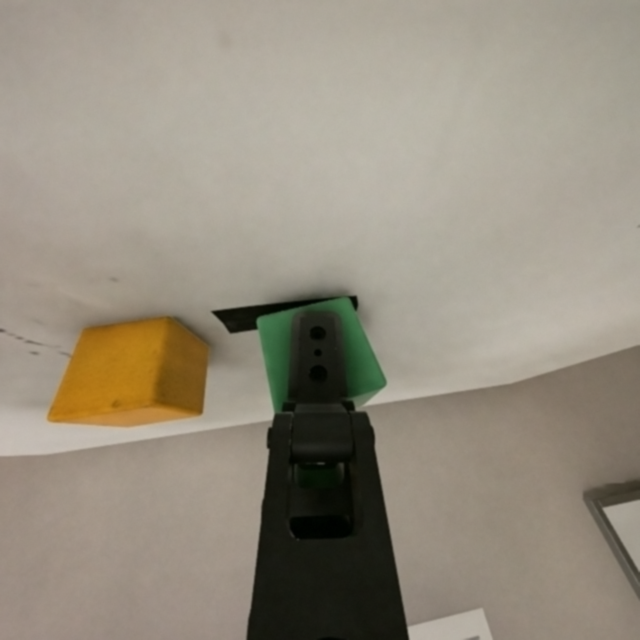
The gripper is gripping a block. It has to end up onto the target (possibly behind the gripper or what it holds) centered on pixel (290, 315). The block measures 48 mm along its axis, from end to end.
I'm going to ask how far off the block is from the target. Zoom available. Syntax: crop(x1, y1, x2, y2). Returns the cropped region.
crop(150, 130, 500, 480)
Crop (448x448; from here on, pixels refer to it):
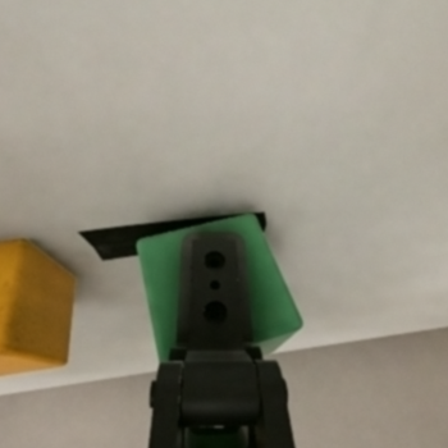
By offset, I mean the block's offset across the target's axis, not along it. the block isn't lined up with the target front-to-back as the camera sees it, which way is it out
forward, toward the camera
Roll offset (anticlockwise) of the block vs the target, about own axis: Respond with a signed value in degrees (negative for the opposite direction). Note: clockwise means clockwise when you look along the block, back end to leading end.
-1
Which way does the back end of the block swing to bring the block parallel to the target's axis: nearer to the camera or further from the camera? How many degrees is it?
1 deg further
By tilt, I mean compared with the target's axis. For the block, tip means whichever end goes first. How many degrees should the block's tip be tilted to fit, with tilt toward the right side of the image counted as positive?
9°
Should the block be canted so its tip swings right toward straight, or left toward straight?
Right
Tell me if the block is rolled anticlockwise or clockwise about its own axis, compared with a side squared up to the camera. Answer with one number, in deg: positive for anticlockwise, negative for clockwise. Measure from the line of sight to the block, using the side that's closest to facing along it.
-7
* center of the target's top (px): (180, 237)
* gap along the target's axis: 13 mm
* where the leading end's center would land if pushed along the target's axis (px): (195, 229)
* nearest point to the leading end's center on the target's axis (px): (182, 260)
